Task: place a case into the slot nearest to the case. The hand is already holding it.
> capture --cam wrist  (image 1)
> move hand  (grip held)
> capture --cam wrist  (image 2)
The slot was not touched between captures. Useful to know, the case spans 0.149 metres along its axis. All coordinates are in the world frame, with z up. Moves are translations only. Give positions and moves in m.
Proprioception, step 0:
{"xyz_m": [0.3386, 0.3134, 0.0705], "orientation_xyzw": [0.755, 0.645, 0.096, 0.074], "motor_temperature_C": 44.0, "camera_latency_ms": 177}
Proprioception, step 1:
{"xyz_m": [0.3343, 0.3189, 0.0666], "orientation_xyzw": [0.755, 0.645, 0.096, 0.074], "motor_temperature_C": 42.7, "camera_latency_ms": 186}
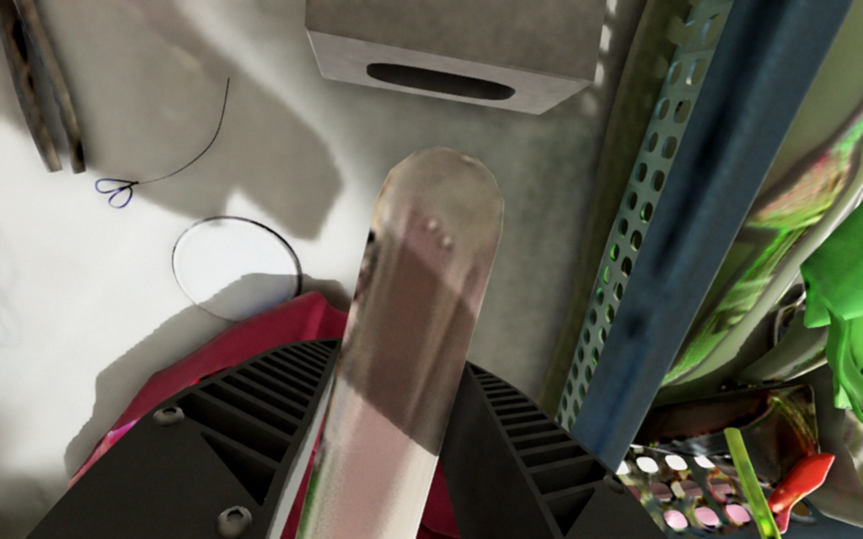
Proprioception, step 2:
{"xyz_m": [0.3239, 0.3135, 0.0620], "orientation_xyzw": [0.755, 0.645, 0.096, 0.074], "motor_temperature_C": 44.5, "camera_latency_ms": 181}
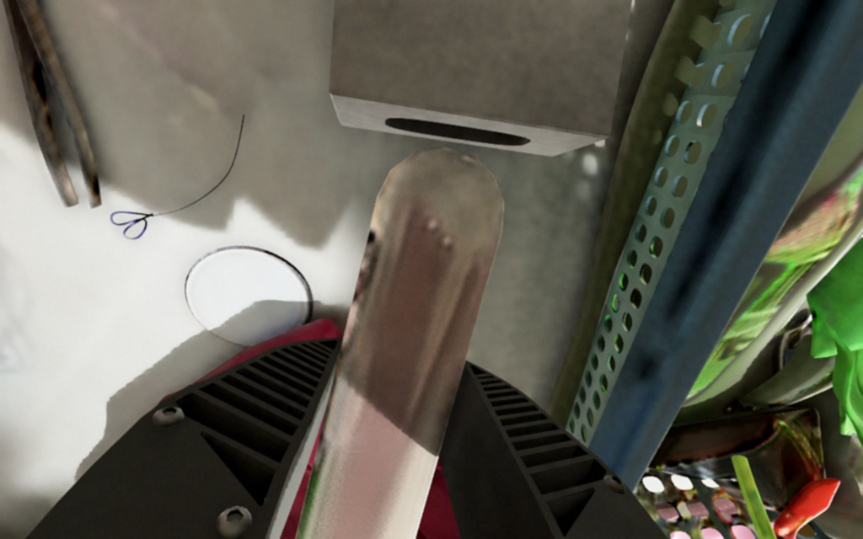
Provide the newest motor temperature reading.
44.5 C
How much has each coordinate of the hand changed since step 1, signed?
[-0.0104, -0.0054, -0.0046]
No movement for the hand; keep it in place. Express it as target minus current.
[0.0000, 0.0000, 0.0000]
